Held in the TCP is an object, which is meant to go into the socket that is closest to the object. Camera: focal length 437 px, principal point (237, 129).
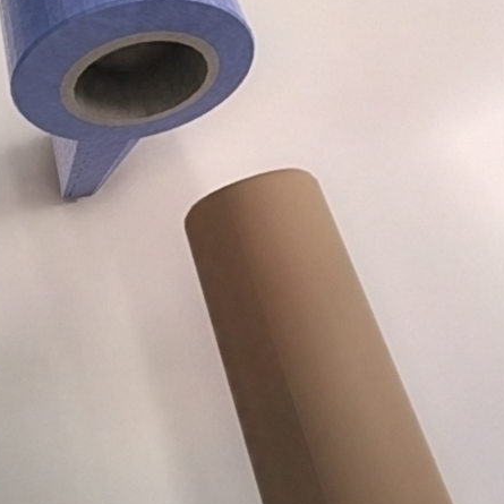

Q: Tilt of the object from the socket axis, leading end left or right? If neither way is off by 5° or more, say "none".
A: none
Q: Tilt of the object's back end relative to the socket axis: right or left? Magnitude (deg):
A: left, 1°
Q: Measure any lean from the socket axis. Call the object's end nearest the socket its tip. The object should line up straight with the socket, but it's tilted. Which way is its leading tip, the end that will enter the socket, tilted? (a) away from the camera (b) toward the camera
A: b
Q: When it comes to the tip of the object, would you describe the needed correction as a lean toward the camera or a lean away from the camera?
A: Away
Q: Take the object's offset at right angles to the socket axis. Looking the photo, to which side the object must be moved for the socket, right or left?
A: Left
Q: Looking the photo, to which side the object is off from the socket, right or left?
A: Right
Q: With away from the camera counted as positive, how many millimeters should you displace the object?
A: -3 mm
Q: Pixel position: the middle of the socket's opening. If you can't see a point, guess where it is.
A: (144, 84)
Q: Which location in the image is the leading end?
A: (247, 192)
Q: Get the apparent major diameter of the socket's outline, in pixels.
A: 138 px
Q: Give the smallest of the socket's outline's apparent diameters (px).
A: 74 px
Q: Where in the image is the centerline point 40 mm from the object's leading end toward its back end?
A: (332, 435)
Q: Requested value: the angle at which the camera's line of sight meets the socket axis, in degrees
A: 57°
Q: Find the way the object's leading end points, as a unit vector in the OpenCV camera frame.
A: [-0.32, -0.87, 0.37]
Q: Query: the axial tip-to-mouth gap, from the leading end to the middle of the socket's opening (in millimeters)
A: 27 mm
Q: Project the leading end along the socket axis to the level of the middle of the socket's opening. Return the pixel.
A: (204, 75)
